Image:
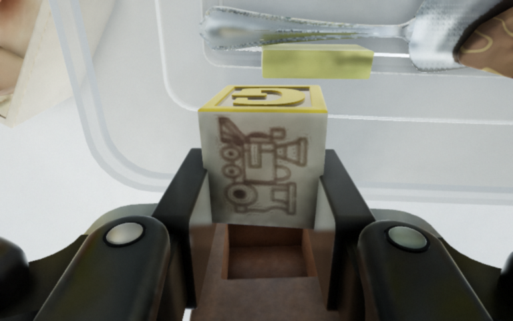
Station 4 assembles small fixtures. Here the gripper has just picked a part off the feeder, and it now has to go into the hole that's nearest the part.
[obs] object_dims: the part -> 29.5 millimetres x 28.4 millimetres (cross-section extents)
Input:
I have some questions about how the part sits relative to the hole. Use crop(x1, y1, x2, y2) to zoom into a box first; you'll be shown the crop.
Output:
crop(150, 11, 460, 321)
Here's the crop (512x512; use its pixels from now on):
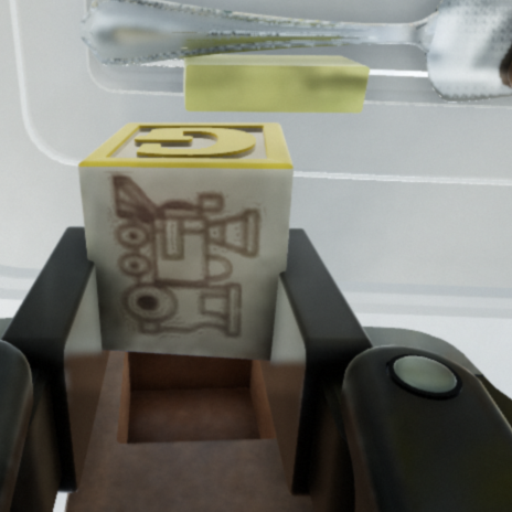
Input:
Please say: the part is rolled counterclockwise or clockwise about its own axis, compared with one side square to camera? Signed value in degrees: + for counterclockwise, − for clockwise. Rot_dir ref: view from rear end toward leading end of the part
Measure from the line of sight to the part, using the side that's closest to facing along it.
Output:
-6
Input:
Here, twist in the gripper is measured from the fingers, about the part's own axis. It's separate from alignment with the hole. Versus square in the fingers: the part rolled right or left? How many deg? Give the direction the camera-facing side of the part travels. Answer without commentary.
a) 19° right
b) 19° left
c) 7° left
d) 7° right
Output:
c
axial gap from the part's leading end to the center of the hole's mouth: 0.0178 m
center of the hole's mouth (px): [195, 378]
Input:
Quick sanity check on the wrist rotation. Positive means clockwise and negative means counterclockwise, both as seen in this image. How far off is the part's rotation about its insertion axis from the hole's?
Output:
10°
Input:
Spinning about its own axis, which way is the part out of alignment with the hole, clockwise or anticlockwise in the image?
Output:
It's out clockwise.
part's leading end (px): [195, 307]
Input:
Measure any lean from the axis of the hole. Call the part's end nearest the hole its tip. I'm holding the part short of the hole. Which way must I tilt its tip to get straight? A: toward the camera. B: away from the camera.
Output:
B
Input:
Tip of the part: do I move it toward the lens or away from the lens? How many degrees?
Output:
Away from the lens, 4°
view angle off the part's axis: 58°
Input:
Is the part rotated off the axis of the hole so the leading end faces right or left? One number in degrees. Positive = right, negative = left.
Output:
1
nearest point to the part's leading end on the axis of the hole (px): [196, 305]
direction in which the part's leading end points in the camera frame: [0.02, 0.91, 0.42]
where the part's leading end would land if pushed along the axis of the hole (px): [194, 380]
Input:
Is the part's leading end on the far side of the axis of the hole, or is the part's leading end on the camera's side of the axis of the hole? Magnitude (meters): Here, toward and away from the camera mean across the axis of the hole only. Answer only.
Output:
camera's side, 0.0005 m
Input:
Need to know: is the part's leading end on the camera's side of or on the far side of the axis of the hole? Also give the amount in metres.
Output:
camera's side, 0.0005 m
